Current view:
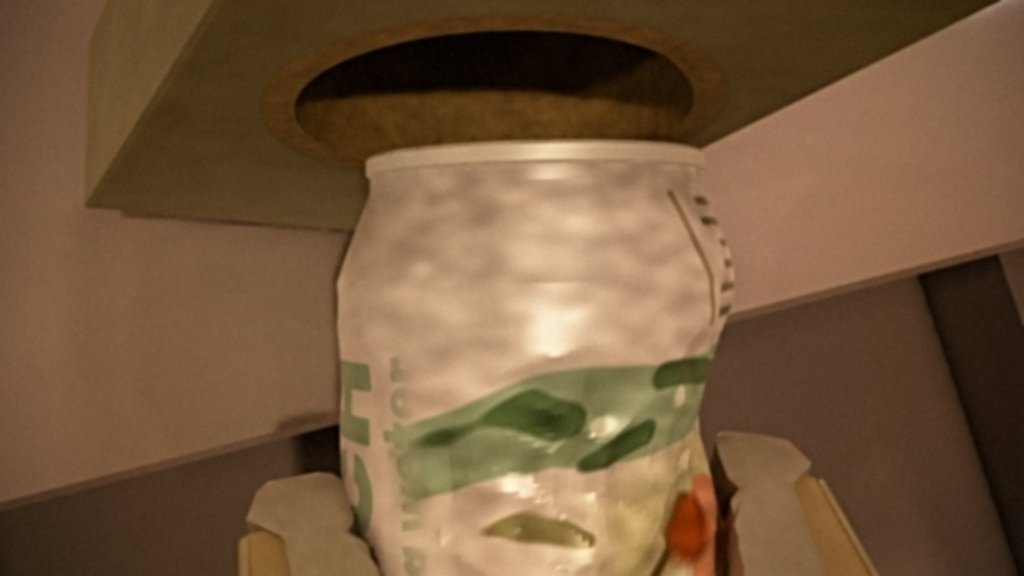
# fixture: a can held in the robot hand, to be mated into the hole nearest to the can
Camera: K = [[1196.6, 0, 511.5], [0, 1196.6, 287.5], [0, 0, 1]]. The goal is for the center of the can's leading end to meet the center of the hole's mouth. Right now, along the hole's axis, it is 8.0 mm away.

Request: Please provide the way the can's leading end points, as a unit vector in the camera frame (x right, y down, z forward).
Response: [-0.02, -1.00, -0.02]
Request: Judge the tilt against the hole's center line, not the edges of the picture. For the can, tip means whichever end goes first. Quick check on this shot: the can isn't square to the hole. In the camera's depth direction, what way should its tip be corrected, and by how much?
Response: Away from the camera, 13°
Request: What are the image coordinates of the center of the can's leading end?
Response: (534, 156)
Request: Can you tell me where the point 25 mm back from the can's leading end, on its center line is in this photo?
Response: (537, 309)
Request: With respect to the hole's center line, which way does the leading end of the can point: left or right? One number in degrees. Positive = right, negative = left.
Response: 2
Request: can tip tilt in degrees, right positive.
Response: 2
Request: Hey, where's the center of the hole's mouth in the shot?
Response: (497, 113)
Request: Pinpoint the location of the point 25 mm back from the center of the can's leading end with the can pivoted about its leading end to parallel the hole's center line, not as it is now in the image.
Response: (542, 306)
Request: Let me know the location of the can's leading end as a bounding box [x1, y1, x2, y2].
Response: [365, 139, 704, 169]
